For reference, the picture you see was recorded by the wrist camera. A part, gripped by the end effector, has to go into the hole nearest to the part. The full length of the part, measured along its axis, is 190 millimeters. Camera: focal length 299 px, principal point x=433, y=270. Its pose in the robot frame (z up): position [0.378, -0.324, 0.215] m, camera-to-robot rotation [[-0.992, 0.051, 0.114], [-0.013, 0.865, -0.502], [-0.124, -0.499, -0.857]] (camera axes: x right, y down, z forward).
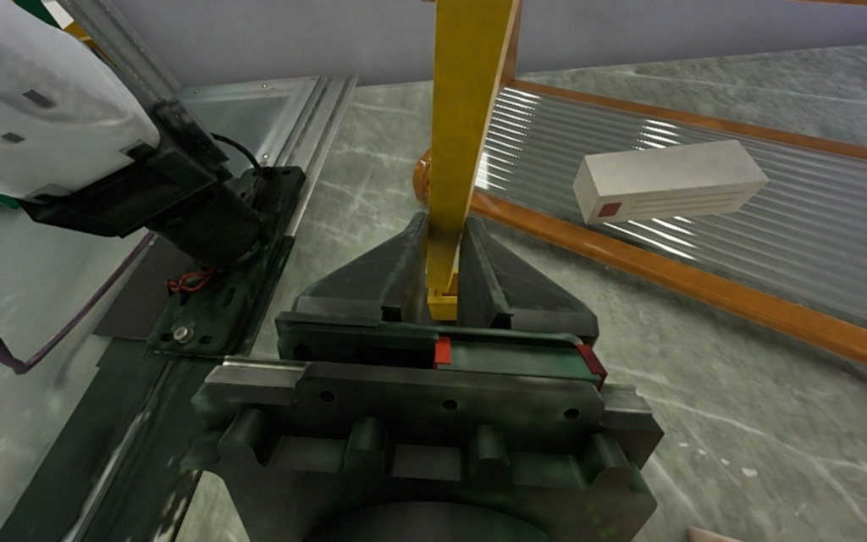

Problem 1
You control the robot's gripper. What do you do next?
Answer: Swing the part's rear end 8° to the left and 8° away from the viewer, pivoting on its leading end. Turn it 15° anticlockwise, as seen from its rear end. Move the part 5.3 mm to the right and 1.3 mm toward the viewer. Then slide it straight in.
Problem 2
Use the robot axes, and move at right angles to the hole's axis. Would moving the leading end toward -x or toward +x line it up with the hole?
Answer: -x
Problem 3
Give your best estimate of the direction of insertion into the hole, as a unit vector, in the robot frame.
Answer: [0.00, 0.00, -1.00]
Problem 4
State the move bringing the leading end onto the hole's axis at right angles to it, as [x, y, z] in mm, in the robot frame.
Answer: [-5.4, 0.4, 0.0]
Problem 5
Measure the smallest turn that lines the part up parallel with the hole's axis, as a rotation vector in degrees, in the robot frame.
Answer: [6, 9, 0]
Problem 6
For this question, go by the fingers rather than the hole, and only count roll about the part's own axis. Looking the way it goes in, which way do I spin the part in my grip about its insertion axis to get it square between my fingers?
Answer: Counterclockwise
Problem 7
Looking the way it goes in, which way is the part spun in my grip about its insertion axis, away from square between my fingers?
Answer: Clockwise
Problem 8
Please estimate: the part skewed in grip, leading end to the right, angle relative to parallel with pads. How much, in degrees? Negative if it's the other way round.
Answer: 0
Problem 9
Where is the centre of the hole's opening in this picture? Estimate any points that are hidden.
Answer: x=448, y=284
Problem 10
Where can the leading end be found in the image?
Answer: x=439, y=282
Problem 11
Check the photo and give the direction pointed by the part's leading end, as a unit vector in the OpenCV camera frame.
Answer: [-0.04, 0.41, 0.91]
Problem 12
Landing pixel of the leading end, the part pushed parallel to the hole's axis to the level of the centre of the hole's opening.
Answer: x=440, y=284
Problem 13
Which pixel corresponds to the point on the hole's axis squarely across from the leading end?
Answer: x=447, y=282
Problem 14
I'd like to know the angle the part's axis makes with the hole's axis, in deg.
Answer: 11
